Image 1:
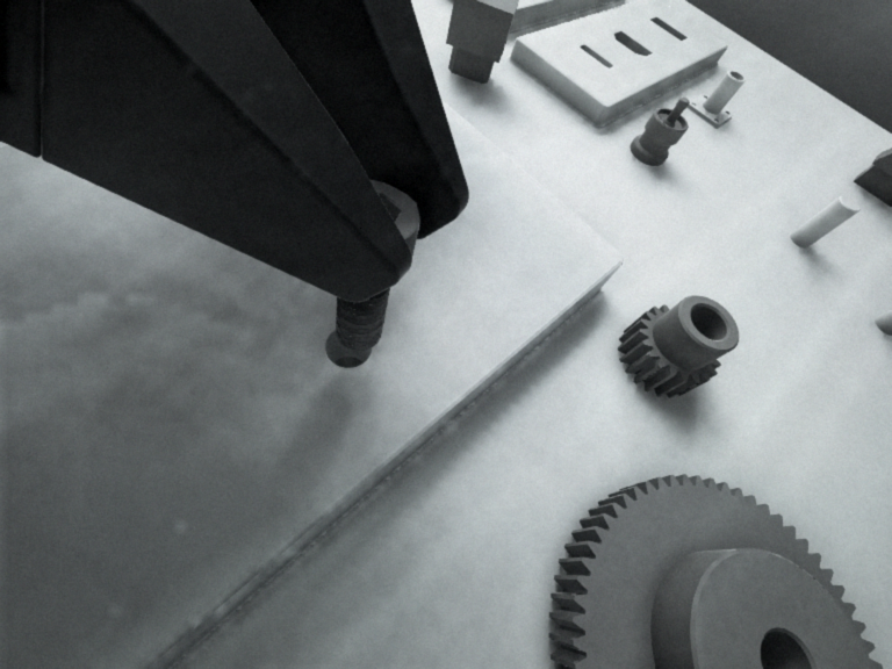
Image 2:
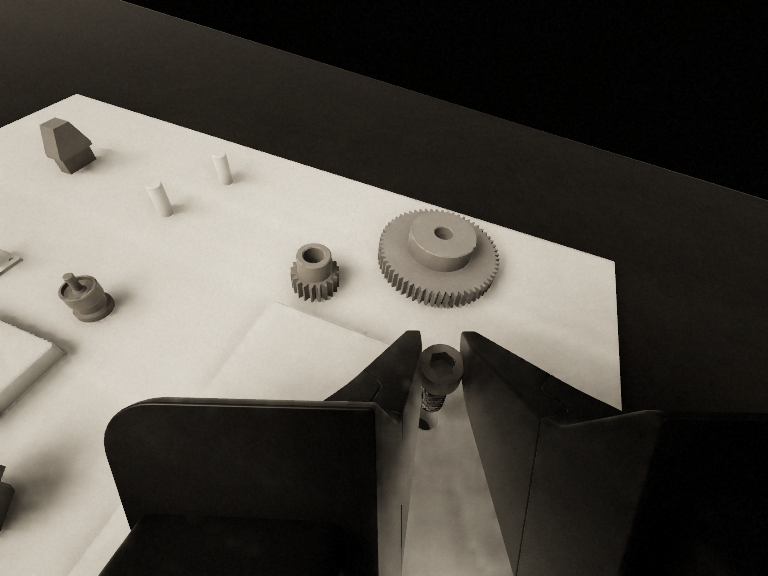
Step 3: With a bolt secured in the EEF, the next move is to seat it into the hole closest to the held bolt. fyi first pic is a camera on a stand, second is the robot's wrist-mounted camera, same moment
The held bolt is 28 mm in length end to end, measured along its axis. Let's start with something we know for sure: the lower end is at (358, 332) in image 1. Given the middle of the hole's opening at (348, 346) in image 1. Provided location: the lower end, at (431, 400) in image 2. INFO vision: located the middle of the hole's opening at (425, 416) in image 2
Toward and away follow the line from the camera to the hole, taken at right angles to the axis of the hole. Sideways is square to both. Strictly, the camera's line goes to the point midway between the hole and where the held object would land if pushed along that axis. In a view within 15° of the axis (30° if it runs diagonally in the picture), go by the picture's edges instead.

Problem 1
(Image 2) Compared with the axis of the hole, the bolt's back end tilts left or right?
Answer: left
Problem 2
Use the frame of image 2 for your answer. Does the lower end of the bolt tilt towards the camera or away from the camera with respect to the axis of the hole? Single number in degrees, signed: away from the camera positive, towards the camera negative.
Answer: 3.7
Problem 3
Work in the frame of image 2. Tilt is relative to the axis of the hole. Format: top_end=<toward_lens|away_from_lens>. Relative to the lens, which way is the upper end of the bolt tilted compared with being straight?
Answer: top_end=toward_lens
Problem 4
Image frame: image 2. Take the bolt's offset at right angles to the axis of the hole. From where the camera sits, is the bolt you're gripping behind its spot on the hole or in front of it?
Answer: Behind
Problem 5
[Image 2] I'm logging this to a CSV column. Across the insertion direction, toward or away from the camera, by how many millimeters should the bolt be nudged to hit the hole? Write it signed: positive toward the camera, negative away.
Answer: 2.3
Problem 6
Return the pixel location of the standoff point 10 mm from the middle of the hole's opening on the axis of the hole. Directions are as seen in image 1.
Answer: (349, 321)
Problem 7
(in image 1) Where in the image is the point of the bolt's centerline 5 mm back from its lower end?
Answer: (360, 316)
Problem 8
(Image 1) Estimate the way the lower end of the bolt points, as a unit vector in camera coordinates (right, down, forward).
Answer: [-0.22, 0.56, 0.80]
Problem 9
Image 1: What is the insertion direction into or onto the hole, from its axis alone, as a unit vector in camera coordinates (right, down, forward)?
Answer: [-0.21, 0.48, 0.85]
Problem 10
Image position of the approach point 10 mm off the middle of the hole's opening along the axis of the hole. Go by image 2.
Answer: (430, 406)
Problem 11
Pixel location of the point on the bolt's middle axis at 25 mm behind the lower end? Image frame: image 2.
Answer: (440, 368)
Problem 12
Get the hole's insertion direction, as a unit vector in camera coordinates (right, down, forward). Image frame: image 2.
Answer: [-0.10, 0.63, 0.77]
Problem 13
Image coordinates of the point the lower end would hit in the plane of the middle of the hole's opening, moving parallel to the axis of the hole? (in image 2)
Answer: (426, 410)
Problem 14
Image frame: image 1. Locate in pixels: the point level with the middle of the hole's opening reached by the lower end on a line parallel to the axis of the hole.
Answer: (357, 354)
